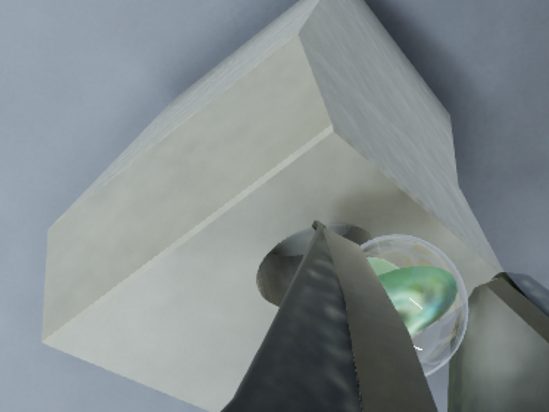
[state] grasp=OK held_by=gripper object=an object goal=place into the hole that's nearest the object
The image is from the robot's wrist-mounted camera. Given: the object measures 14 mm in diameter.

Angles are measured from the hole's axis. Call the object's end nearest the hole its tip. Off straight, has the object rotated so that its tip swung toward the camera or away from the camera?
Toward the camera
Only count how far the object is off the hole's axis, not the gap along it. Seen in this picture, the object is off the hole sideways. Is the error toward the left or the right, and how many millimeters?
Toward the right, 6.8 mm
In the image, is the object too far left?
No
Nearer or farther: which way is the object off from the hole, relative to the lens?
Nearer
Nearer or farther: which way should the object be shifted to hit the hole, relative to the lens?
Farther
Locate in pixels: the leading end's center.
(378, 249)
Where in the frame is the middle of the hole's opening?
(319, 268)
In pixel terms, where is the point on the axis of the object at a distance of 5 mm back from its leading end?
(392, 289)
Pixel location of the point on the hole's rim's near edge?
(304, 229)
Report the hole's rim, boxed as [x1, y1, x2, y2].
[256, 223, 380, 310]
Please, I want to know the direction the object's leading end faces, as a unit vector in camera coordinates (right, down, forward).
[-0.26, -0.62, 0.74]
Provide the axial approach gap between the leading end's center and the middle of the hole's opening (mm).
4.6 mm
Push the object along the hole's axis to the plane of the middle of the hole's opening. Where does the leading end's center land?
(366, 218)
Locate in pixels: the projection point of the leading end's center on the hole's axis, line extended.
(329, 301)
